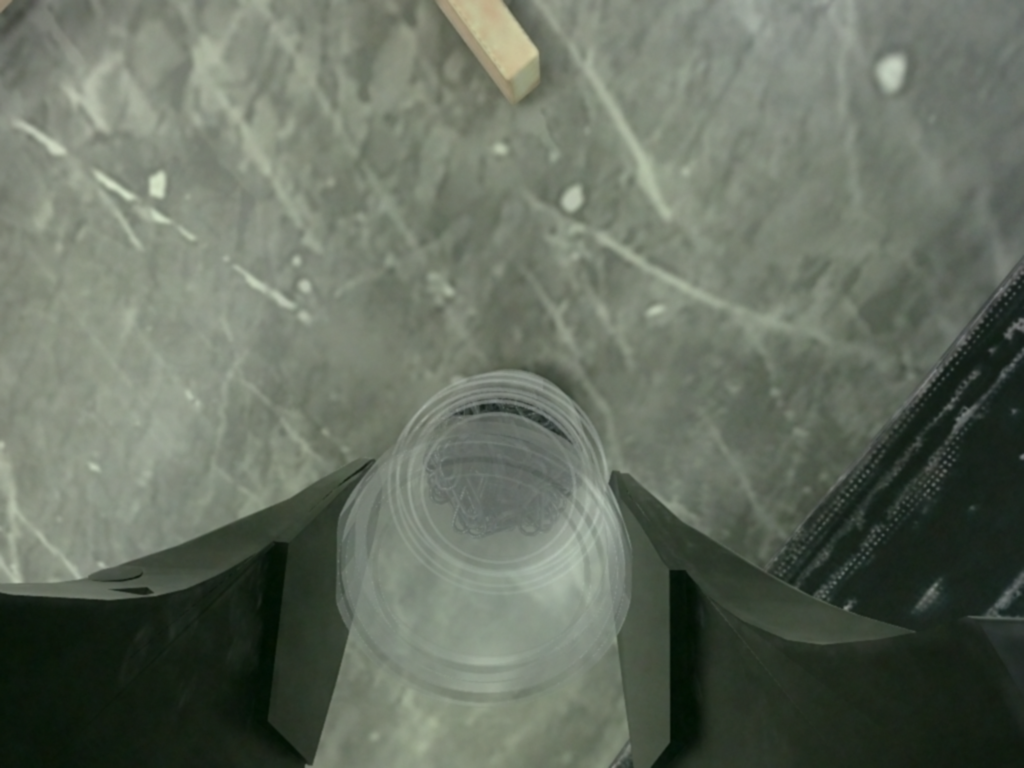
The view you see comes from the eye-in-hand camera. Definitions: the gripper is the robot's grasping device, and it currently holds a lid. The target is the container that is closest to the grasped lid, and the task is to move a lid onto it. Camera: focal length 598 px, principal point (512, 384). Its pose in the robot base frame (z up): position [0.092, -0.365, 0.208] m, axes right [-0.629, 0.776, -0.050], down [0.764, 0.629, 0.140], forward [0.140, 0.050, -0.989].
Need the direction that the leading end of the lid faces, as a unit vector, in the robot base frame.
[-0.04, -0.05, -1.00]

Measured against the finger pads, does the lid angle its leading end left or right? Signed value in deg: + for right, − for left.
0

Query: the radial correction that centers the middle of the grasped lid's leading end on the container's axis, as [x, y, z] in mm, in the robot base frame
[-1.8, -1.1, 0.0]

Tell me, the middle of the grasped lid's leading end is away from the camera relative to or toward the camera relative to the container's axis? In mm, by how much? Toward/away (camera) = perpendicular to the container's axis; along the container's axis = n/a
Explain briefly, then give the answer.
Leading end at (485, 548), container at (497, 490)
Gap along the axis ≈ 32.3 mm
Pushed straight on, it lands at (496, 497)
Its miss has a component of 7.6 px away from the camera
Scale that way ≈ 3.63 px/mm
Offset = 7.6 / 3.63 = 2.1 mm
Answer: away, 2.1 mm

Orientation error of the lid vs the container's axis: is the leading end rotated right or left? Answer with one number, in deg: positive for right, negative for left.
-1

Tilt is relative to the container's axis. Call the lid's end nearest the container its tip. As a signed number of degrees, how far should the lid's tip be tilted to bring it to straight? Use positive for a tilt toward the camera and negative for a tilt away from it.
-4°

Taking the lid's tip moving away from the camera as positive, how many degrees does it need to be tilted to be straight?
4°

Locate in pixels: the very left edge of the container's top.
(407, 469)

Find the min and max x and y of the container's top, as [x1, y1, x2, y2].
[406, 399, 590, 577]

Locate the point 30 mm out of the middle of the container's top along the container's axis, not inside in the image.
(487, 534)
